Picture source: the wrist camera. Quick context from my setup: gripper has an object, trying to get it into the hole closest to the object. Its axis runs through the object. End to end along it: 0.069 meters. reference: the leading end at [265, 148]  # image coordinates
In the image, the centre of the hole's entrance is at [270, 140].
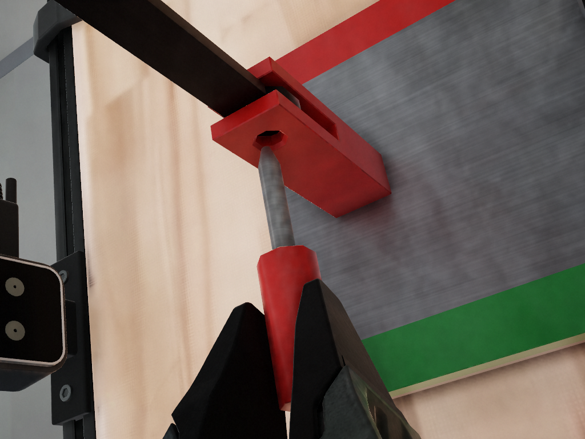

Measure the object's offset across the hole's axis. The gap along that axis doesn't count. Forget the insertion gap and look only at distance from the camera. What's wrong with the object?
Too close to the camera.

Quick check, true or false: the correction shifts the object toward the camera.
False

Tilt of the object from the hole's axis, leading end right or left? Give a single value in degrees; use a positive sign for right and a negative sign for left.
0
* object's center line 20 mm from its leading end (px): [277, 212]
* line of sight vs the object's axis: 56°
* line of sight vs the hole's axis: 56°
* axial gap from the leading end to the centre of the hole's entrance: 4 mm
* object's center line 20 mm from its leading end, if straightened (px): [277, 212]
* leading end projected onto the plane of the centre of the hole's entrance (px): [263, 137]
